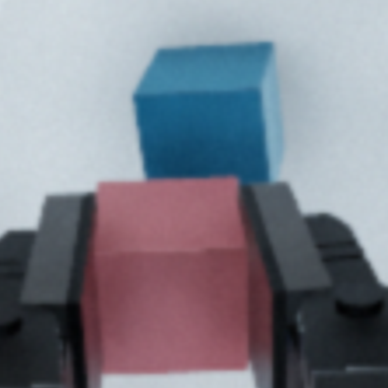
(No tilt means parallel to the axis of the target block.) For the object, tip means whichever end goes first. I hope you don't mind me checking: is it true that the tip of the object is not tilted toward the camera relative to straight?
Yes

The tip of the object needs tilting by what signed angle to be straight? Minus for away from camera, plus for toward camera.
+4°

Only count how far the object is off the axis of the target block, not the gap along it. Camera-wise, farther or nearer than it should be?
Farther

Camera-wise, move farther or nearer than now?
Nearer

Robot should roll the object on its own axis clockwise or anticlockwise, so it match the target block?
anticlockwise

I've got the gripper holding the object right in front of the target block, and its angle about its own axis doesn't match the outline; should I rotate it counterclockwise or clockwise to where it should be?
Rotate it 6° counterclockwise.

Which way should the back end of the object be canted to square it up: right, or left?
It should be canted left.

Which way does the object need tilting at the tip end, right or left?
Right
